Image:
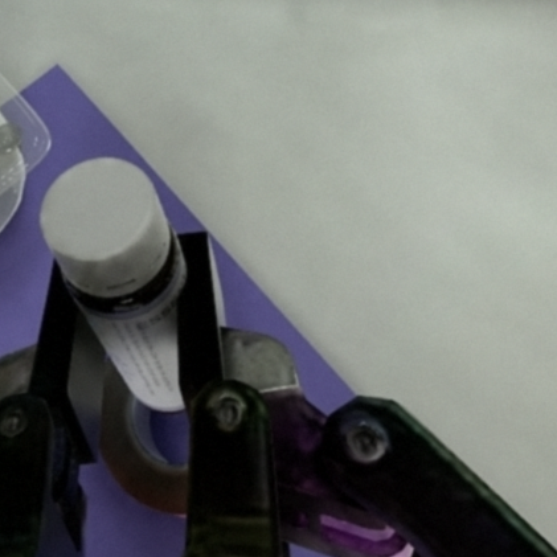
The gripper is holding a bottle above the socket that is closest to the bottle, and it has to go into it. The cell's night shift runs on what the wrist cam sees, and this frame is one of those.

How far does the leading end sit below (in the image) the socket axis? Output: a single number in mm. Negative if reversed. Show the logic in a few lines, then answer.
Leading end at (170, 367), socket at (175, 411)
Gap along the axis ≈ 35.0 mm
Pushed straight in, it lands at (194, 391)
Its miss has a component of 18.9 px toward the top of the picture
Scale that way ≈ 3.71 px/mm
Offset = 18.9 / 3.71 = 5.1 mm
Answer: -5.1

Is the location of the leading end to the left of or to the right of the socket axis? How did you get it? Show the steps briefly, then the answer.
Leading end at (170, 367), socket at (175, 411)
Gap along the axis ≈ 35.0 mm
Pushed straight in, it lands at (194, 391)
Its miss has a component of 20.6 px to the right
Scale that way ≈ 3.3 px/mm
Offset = 20.6 / 3.3 = 6.2 mm
Answer: Right

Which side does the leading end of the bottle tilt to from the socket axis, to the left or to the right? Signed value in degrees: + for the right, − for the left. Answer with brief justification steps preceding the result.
Leading end at (170, 367)
50 mm back along its center line: (129, 276)
If it were straight, that would be at (120, 313)
The difference has a component of 9.5 px to the right
At about 4.84 px/mm, that's 9.5 / 4.84 = 2.0 mm
Its back end leans asin(2.0 / 50) = 2° that way, so its leading end points to the left
Answer: -2

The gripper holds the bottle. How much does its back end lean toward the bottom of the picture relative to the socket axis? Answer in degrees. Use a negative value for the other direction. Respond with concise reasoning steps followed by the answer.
Leading end at (170, 367)
50 mm back along its center line: (129, 276)
If it were straight, that would be at (120, 313)
The difference has a component of 36.7 px toward the top of the picture
At about 5.03 px/mm, that's 36.7 / 5.03 = 7.3 mm
Its back end leans asin(7.3 / 50) = 8° that way, so its leading end points toward the bottom of the picture
Answer: -8
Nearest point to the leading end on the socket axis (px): (148, 390)
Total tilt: 9°
